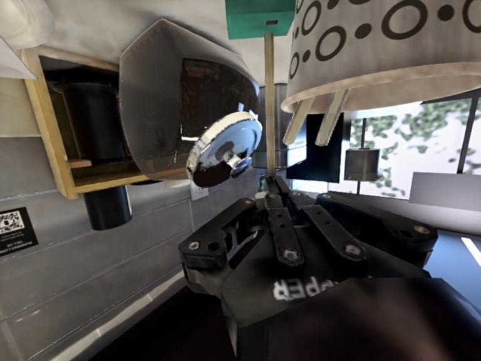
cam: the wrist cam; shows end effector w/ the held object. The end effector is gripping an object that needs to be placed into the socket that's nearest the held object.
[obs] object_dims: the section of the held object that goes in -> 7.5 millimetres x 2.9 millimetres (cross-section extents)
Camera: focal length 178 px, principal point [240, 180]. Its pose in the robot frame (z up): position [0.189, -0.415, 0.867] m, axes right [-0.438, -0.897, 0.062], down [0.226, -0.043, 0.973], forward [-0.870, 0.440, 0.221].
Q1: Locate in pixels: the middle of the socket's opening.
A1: [272, 22]
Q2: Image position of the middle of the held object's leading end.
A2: [268, 33]
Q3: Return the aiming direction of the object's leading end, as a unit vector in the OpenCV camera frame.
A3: [-0.06, -0.97, -0.22]
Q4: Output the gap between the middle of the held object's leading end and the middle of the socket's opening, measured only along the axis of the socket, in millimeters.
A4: 5.5
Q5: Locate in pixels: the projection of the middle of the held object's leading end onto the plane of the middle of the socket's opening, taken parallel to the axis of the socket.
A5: [268, 25]
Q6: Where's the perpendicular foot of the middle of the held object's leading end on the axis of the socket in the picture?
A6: [272, 30]
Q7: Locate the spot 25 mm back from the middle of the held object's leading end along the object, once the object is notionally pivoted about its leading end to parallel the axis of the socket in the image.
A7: [269, 67]
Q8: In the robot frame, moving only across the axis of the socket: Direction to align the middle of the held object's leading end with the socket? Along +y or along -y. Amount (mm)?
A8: 3.4 mm -y
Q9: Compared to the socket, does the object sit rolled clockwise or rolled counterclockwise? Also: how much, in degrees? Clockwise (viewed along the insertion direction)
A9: Can't tell exactly from this view: probably between 25° clockwise and 15° counterclockwise. A closer look or another angle would help.
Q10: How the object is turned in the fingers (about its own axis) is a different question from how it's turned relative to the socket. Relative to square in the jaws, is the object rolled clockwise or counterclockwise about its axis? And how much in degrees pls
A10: Hard to tell from this view: somewhere between 29° clockwise and 11° counterclockwise. I'd look again from closer, or from another side.
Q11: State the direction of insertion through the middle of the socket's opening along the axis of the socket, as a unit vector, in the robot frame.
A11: [0.00, 0.00, -1.00]
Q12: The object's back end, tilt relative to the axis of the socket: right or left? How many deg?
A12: 0°
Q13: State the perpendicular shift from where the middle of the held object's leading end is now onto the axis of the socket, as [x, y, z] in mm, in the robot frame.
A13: [2.3, -3.4, 0.0]
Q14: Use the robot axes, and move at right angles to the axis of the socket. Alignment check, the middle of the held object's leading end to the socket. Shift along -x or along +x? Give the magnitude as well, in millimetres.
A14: 2.3 mm +x
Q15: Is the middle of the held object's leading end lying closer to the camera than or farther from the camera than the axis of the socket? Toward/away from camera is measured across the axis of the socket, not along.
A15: Farther
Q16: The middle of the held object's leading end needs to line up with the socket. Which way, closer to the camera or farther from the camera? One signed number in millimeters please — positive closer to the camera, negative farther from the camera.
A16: 3.1
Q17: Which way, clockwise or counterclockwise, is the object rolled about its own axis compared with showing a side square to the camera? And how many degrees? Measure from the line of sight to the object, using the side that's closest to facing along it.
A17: Can't tell exactly from this view: probably between 41° clockwise and 2° clockwise. I'd look again from closer, or from another side.
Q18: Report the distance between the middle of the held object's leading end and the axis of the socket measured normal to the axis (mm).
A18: 4.1
